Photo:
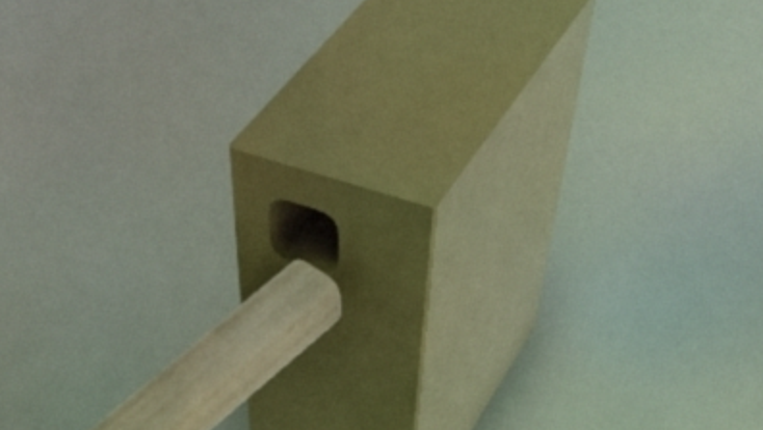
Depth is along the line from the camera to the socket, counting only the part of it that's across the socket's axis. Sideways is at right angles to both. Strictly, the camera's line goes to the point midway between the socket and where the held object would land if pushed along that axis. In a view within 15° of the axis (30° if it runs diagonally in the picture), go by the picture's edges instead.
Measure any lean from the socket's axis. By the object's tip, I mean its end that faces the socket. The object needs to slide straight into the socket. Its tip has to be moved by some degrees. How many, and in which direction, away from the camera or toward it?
13 degrees, away from the camera.
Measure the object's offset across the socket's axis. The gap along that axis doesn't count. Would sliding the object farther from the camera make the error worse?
Yes
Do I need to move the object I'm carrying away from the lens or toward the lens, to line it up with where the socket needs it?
I need to move it toward the lens.
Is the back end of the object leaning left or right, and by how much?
Left, 11°
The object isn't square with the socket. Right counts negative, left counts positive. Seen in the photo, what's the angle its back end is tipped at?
11°
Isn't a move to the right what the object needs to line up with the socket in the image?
No
